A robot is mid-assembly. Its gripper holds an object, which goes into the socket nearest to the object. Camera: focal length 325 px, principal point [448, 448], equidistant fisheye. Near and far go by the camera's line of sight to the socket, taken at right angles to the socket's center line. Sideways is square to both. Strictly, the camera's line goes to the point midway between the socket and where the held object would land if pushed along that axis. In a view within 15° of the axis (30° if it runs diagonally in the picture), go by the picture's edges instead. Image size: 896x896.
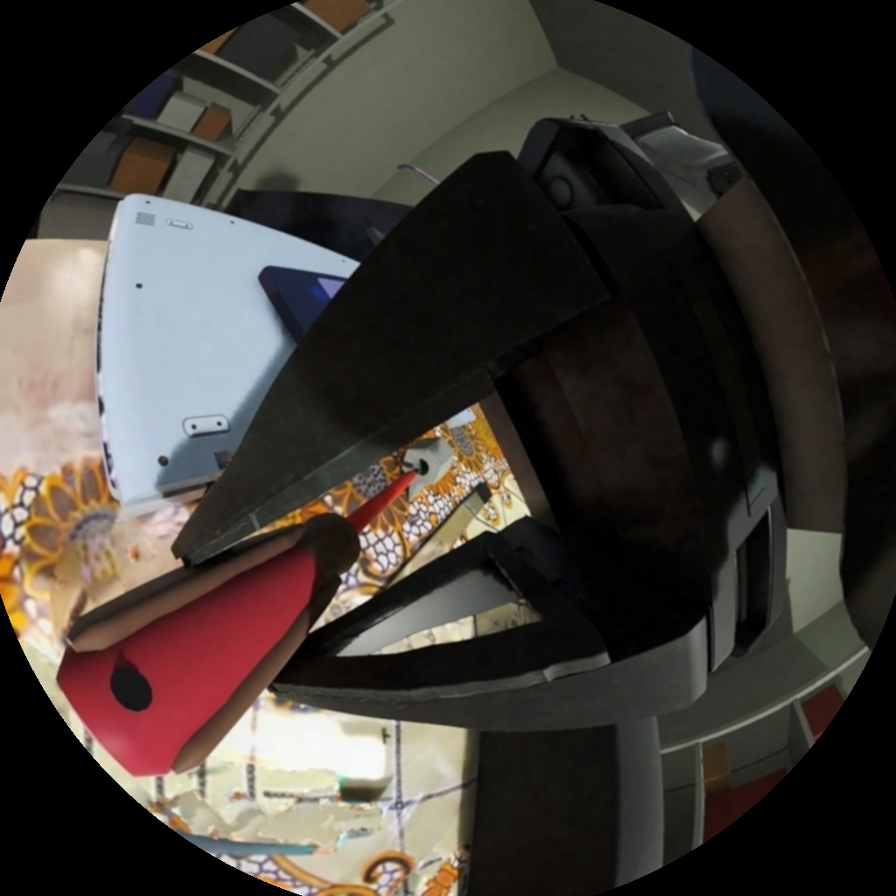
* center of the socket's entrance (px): [420, 467]
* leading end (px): [418, 469]
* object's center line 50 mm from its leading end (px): [391, 489]
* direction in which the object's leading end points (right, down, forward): [0.17, -0.13, 0.98]
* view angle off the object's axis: 19°
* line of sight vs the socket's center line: 33°
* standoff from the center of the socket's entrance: 1.5 mm
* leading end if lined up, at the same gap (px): [419, 467]
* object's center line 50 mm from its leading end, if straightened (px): [376, 504]
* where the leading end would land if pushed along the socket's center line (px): [419, 468]
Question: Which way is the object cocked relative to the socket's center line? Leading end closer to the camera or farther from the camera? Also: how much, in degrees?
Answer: farther, 14°
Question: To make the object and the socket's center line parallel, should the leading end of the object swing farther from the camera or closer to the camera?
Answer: closer
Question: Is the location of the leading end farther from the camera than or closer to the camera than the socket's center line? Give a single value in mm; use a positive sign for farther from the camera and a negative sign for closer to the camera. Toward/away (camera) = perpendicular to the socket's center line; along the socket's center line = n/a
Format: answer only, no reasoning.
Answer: 1.7
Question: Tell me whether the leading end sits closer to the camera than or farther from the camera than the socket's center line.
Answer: farther
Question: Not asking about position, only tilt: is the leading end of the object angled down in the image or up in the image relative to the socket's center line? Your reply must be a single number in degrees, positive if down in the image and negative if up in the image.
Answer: 1
